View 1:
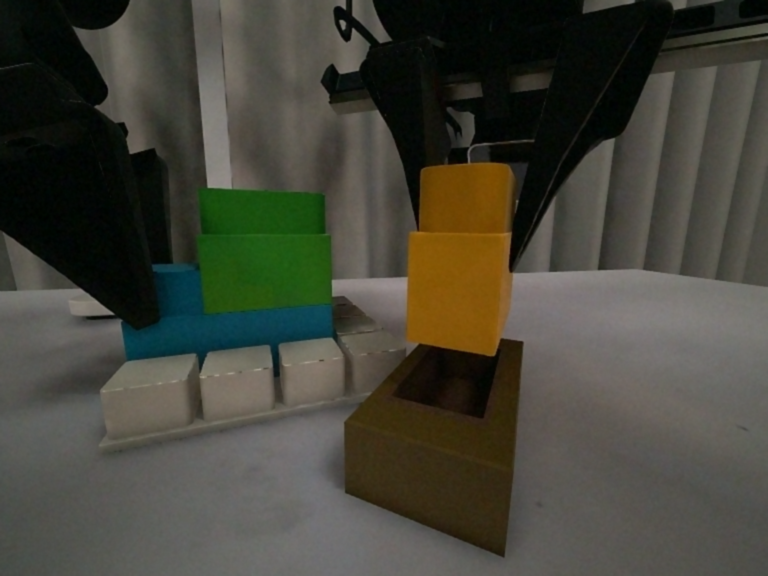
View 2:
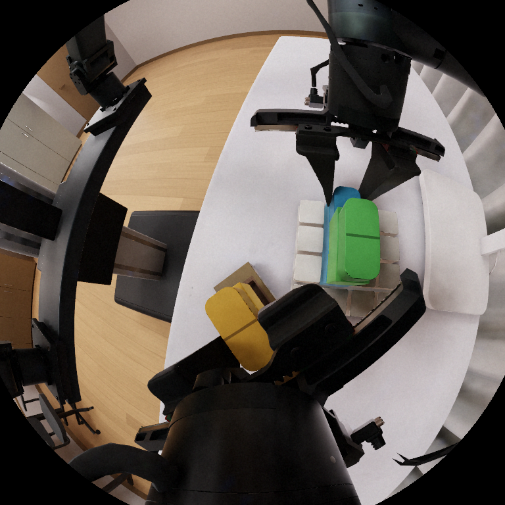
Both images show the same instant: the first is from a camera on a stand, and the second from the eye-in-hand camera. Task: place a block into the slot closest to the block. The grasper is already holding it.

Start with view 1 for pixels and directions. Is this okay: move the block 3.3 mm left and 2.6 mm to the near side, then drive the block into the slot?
Yes. It's already straight, so go ahead.
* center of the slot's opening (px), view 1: (454, 368)
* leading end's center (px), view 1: (466, 323)
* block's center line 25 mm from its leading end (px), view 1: (470, 262)
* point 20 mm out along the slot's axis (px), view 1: (457, 322)
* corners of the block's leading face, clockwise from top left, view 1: (405, 341), (448, 302), (510, 309), (494, 357)
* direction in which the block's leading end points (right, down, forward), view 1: [-0.01, 0.98, 0.20]
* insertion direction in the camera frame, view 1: [-0.01, 0.98, 0.20]
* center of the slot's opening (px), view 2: (258, 313)
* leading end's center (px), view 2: (254, 319)
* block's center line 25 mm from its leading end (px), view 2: (249, 323)
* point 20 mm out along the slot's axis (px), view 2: (255, 315)
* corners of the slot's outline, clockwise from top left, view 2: (229, 296), (252, 279), (288, 328), (263, 345)
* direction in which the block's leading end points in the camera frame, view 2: [0.18, 0.21, 0.96]
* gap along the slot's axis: 19.3 mm
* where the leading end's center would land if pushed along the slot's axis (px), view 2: (258, 316)
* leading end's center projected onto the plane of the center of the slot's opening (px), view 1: (463, 366)
